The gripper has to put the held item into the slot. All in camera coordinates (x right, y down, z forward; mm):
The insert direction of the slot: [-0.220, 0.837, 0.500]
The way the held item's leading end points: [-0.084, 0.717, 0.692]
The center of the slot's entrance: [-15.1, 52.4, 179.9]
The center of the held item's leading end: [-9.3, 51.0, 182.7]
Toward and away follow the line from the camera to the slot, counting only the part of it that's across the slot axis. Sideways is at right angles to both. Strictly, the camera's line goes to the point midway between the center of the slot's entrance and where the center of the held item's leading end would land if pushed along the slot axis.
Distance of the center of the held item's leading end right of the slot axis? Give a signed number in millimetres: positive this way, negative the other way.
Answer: 5.2
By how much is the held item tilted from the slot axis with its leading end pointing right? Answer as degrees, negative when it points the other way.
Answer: 6
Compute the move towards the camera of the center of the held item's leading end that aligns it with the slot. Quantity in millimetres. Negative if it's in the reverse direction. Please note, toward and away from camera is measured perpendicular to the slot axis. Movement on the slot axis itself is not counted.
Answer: 3.9
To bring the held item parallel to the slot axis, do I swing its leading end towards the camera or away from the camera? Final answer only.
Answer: towards
